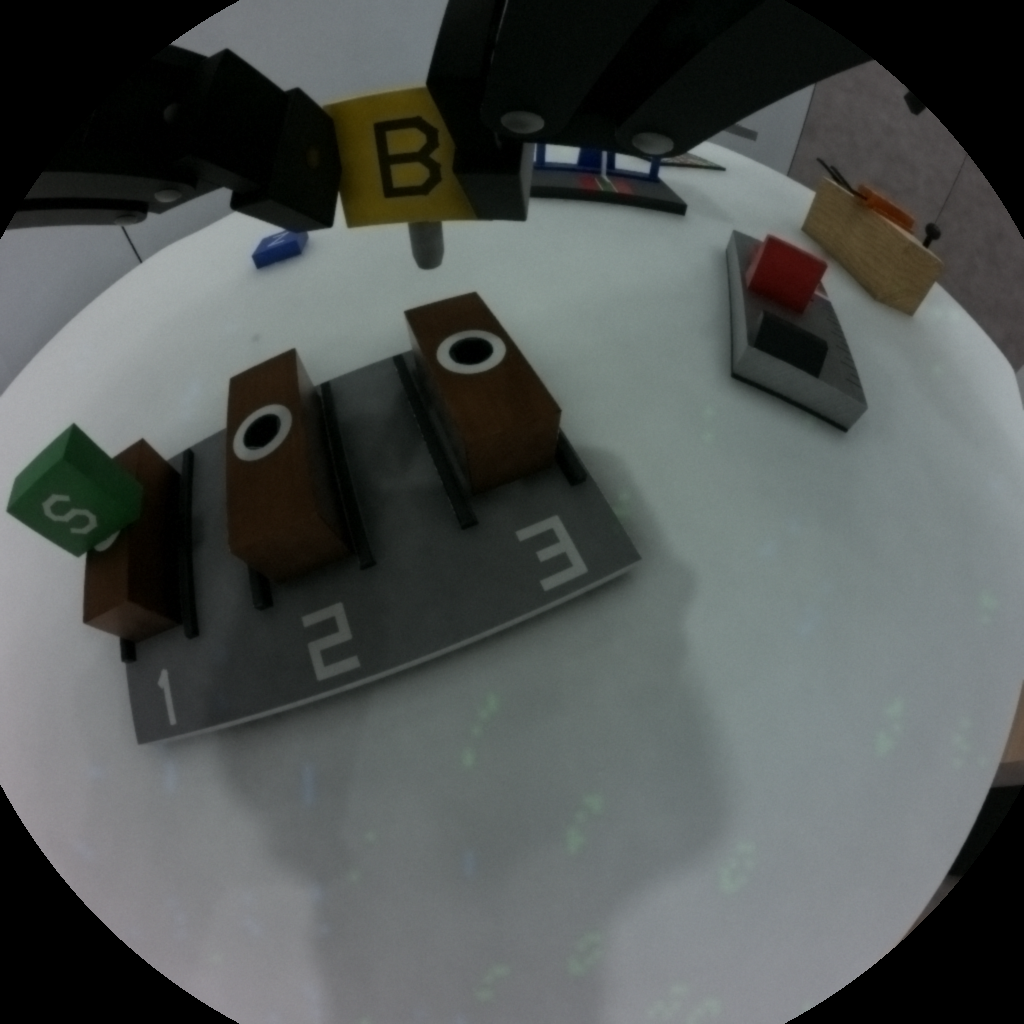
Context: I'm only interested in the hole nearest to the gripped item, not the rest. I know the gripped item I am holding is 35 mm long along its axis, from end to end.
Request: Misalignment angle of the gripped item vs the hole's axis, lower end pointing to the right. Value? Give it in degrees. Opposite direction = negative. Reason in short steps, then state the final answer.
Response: Lower end at [430, 265]
30 mm back along its center line: [413, 114]
If it were straight, that would be at [411, 115]
The difference has a component of 2.4 px to the right
At about 6.55 px/mm, that's 2.4 / 6.55 = 0.4 mm
Its top leans asin(0.4 / 30) = 1° that way, so its lower end points to the left
=> -1
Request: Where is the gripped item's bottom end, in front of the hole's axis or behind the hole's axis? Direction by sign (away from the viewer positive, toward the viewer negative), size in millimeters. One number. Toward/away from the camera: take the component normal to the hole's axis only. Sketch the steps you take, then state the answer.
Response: Lower end at [430, 265], hole at [471, 350]
Gap along the axis ≈ 16.5 mm
Pushed straight in, it lands at [439, 330]
Its miss has a component of 23.9 px away from the viewer
Scale that way ≈ 2.84 px/mm
Offset = 23.9 / 2.84 = 8.4 mm
=> 8.4
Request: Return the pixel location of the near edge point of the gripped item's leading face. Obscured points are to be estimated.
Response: [430, 271]
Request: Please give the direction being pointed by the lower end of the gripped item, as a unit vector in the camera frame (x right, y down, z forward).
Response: [-0.01, 0.47, 0.88]
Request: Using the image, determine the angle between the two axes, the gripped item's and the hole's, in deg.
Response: 1 degree
